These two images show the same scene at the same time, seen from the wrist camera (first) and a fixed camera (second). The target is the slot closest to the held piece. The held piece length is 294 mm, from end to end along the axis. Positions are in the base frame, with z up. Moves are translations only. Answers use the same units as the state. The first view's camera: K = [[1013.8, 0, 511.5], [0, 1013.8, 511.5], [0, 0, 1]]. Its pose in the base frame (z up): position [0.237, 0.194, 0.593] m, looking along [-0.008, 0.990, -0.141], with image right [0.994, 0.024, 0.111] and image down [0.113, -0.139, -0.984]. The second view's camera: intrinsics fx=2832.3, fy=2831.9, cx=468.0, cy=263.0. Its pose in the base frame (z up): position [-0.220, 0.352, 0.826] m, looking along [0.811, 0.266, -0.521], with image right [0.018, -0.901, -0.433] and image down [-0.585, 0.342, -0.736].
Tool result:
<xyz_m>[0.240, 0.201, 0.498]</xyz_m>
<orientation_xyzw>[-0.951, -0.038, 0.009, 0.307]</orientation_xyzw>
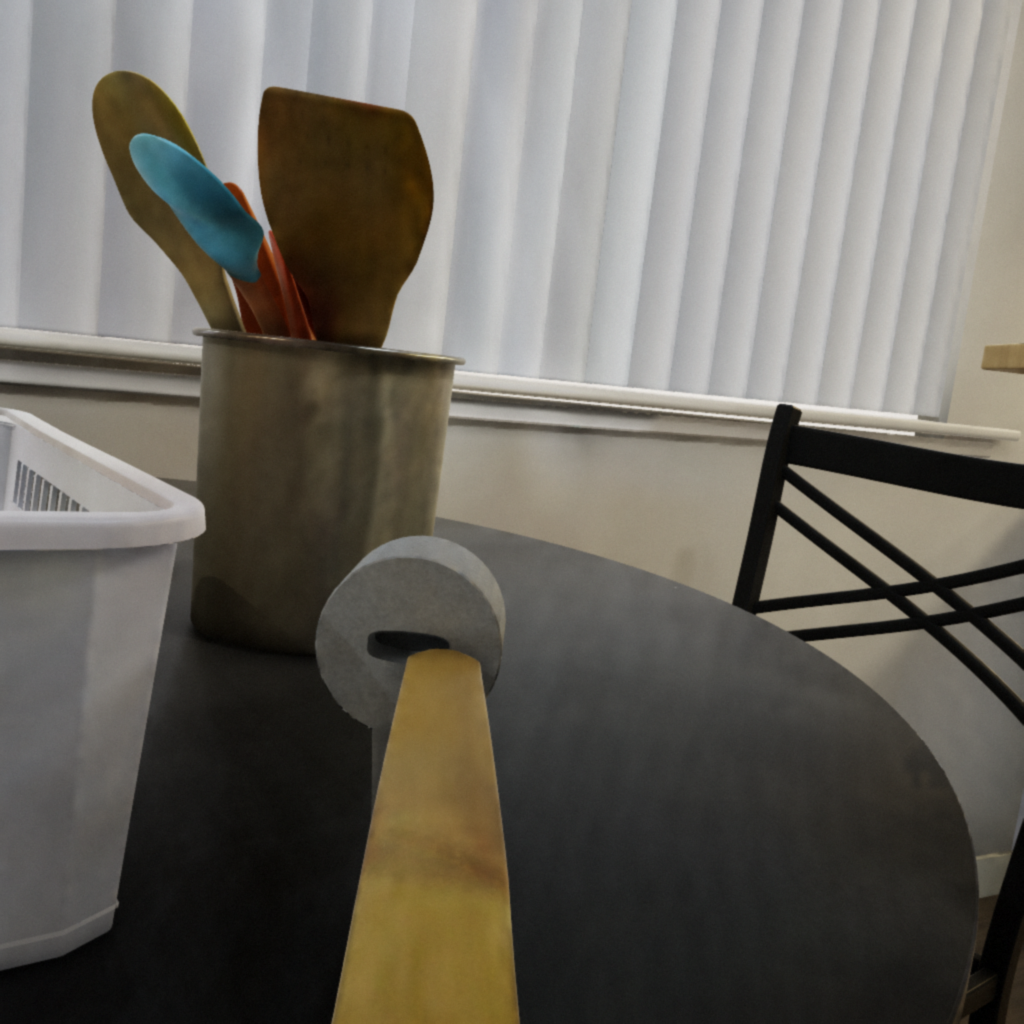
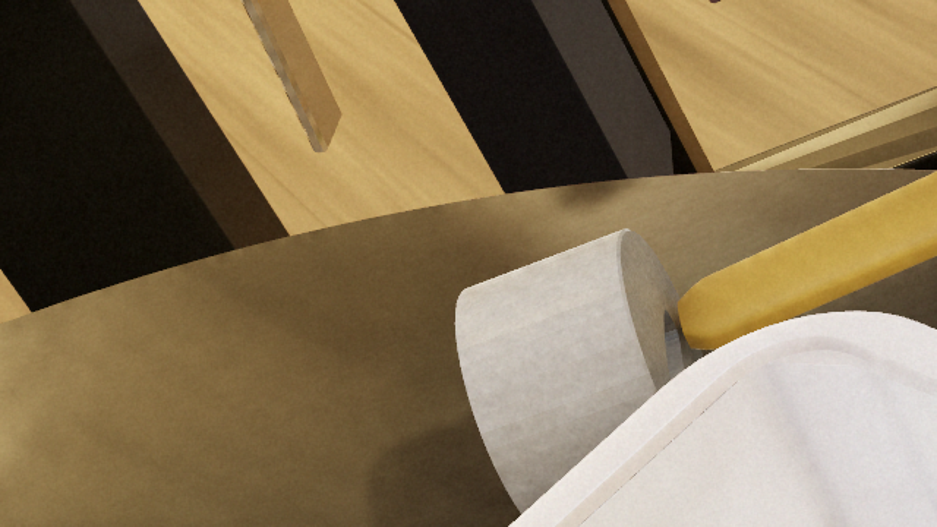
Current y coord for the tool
0.201 m
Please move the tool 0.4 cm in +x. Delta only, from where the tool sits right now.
[0.004, 0.000, 0.000]
